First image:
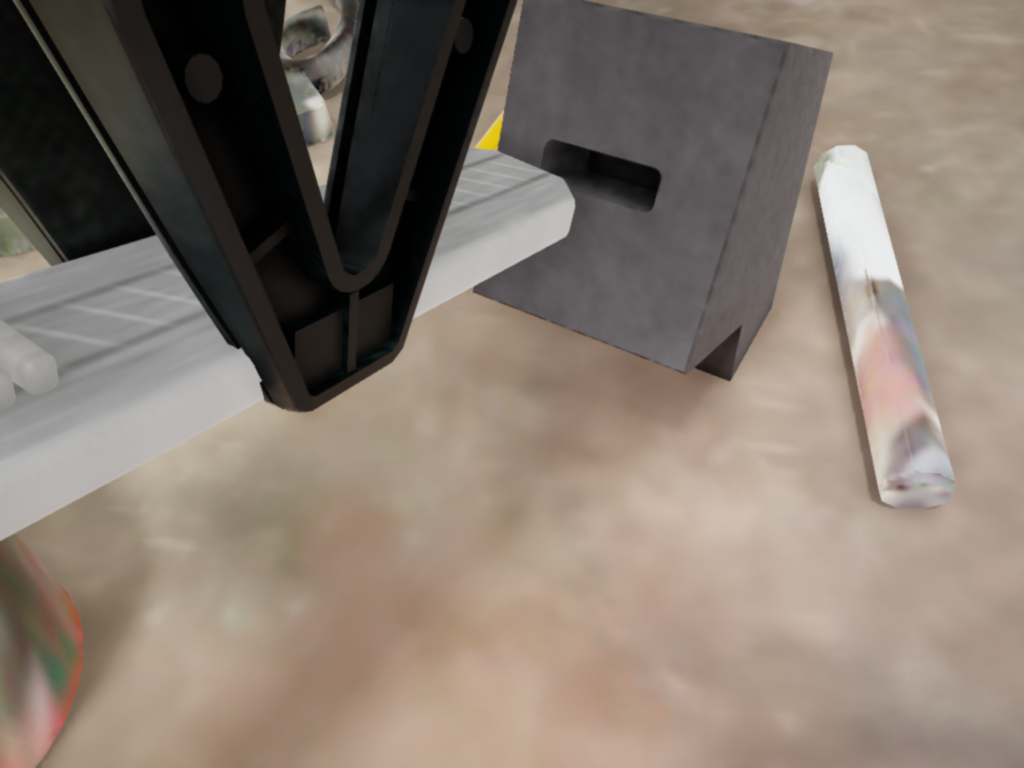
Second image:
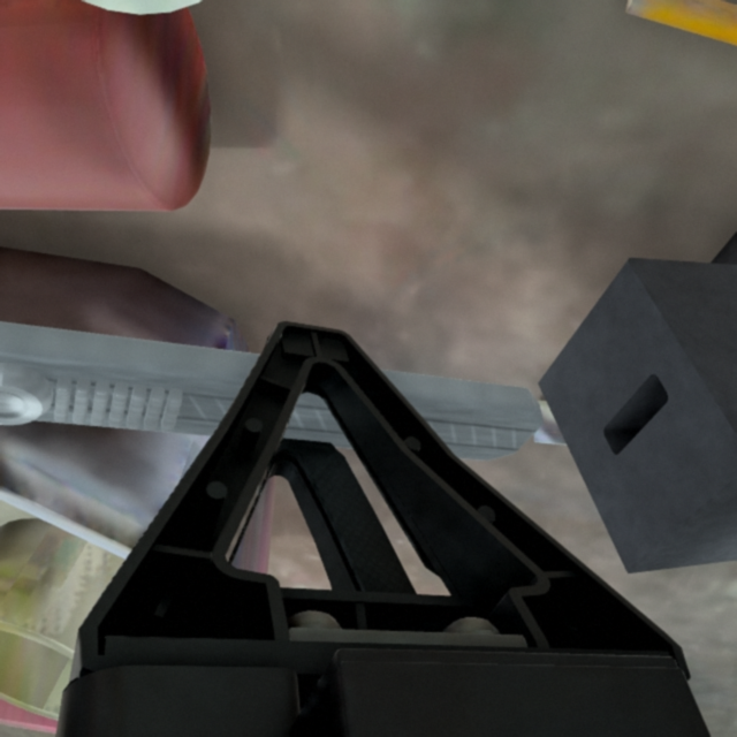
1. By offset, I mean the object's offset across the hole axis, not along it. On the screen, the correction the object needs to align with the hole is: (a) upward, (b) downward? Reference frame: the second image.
(a) upward

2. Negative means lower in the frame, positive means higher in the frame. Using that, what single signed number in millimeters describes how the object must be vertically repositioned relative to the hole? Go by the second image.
+2.0 mm

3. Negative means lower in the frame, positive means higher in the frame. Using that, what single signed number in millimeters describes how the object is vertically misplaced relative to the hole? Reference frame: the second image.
-2.0 mm

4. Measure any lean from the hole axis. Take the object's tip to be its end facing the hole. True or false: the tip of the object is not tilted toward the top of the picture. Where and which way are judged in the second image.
True

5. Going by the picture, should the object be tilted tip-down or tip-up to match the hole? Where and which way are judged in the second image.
tip-up

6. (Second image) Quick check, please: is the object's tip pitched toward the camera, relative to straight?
Yes

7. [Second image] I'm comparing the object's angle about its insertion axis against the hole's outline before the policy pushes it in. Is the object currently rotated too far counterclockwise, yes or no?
No.
